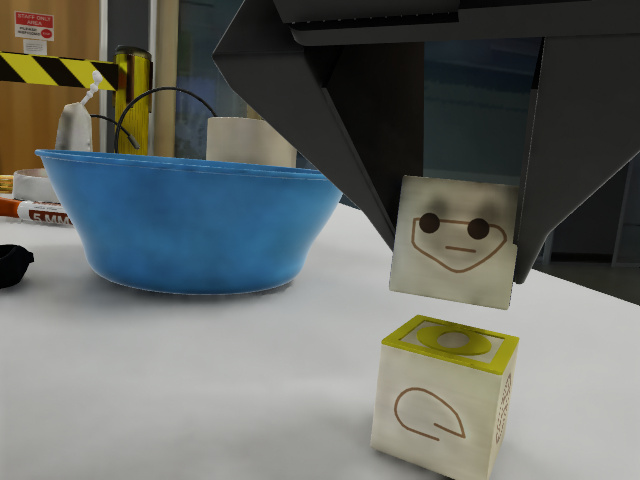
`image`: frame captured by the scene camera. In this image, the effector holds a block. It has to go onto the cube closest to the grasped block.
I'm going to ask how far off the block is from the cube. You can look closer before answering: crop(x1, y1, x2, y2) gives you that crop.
crop(290, 120, 620, 450)
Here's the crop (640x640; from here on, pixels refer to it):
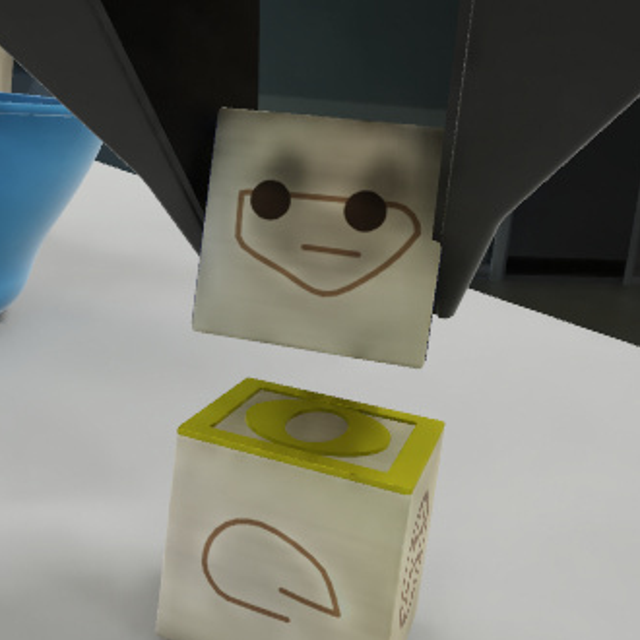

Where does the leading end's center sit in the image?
[311, 332]

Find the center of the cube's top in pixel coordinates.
[317, 424]

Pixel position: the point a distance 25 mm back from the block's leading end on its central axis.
[335, 154]

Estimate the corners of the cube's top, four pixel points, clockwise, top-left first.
[174, 427], [246, 375], [447, 421], [413, 489]

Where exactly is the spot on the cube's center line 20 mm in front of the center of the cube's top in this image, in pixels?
[336, 279]

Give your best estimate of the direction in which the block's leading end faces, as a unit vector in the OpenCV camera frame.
[-0.11, 0.99, 0.09]

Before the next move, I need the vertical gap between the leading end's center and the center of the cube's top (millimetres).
10.9 mm

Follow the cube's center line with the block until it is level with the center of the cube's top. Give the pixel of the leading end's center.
[301, 407]

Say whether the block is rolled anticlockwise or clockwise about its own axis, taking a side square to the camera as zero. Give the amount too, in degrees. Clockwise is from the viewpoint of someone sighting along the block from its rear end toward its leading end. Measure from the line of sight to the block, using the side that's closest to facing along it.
Clockwise, 3 deg

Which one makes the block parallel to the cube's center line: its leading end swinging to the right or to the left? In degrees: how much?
0 deg

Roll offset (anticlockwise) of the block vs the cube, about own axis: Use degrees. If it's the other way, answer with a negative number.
+10

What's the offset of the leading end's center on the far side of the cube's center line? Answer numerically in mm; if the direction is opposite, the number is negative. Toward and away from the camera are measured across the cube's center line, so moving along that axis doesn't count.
+6.3

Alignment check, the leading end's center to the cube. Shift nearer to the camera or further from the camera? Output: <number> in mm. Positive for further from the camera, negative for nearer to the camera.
-6.3

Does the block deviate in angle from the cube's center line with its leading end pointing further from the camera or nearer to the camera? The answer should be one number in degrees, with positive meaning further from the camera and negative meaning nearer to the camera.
-4

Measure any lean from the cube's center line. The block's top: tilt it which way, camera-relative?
Toward the camera.
